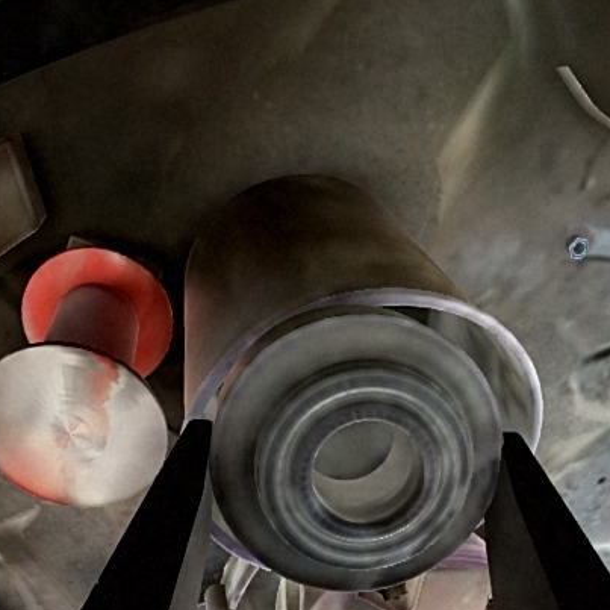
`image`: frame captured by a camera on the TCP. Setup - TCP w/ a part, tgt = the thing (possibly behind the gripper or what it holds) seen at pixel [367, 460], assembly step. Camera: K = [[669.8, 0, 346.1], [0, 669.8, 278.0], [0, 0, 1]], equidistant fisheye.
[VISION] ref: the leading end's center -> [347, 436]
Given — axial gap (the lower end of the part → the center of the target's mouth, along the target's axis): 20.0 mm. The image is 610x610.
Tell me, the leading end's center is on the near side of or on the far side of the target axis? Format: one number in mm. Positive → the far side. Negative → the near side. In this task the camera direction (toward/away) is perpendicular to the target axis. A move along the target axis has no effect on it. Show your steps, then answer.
Leading end at [347, 436], target at [367, 460]
Gap along the axis ≈ 20.0 mm
Pushed straight in, it lands at [328, 377]
Its miss has a component of 90.5 px to the near side
Scale that way ≈ 3.5 px/mm
Offset = 90.5 / 3.5 = 25.9 mm
Final answer: -25.9

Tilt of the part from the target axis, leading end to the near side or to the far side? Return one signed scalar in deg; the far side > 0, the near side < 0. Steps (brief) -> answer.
Leading end at [347, 436]
20 mm back along its center line: [365, 471]
If it were straight, that would be at [372, 510]
The difference has a component of 32.5 px to the near side
At about 4.34 px/mm, that's 32.5 / 4.34 = 7.5 mm
Its back end leans asin(7.5 / 20) = 22° that way, so its leading end points to the far side
Final answer: 22
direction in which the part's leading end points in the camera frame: [-0.14, -0.05, 0.99]
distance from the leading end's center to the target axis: 26.0 mm
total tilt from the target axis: 22°
